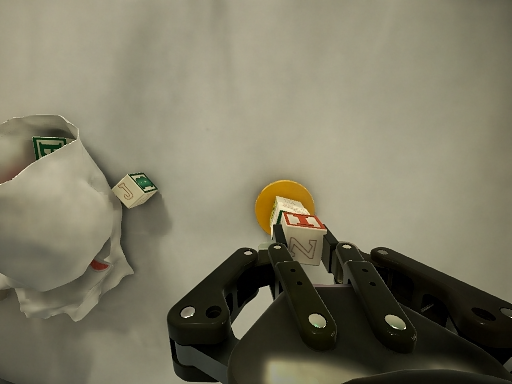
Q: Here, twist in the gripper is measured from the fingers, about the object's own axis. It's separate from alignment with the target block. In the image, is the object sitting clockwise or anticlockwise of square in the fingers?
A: clockwise
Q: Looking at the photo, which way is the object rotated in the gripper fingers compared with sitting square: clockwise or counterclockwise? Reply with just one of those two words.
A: clockwise
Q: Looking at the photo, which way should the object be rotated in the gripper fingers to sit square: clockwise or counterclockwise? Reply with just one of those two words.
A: counterclockwise
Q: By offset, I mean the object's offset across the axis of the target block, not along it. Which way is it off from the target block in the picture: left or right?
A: Right
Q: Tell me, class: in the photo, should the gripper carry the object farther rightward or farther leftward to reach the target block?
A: It should carry it farther leftward.
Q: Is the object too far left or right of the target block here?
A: right
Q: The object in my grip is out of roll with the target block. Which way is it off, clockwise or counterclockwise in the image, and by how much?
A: Counterclockwise, by 7°.
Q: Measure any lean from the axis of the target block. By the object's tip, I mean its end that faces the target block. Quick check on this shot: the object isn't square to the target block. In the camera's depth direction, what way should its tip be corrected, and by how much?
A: Away from the camera, 3°
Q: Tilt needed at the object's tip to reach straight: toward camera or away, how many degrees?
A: Away, 3°
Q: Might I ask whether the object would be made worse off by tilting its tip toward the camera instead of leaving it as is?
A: Yes
